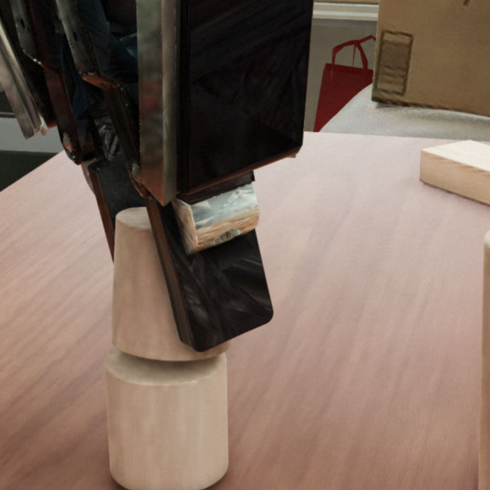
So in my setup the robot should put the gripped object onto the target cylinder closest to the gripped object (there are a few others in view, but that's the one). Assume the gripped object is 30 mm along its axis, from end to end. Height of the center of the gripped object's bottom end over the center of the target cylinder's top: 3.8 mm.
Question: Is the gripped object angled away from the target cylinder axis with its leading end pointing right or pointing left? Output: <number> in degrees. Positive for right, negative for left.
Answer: -4
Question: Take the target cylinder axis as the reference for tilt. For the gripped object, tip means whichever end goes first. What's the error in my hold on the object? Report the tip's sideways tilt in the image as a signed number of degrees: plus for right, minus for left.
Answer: -4°
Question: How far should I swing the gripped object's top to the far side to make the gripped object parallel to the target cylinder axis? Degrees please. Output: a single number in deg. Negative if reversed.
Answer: -5
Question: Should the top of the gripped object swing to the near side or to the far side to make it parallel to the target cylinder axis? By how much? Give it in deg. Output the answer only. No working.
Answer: Near side, 5°
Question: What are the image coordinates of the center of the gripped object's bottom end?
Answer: (170, 341)
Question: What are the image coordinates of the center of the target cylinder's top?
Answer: (165, 357)
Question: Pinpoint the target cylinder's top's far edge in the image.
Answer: (164, 333)
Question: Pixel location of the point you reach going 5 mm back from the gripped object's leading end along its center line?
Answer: (171, 321)
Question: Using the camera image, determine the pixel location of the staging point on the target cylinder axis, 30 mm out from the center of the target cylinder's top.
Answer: (161, 237)
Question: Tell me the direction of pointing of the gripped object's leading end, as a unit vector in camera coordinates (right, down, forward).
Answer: [-0.06, 0.97, 0.25]
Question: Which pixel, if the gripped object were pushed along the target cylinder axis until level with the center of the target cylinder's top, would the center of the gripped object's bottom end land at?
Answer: (171, 356)
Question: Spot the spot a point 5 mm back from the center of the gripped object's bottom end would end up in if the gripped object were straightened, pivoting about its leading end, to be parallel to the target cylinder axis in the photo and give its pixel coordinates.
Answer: (170, 321)
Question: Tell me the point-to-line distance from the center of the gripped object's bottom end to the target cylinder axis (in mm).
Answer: 1.6 mm
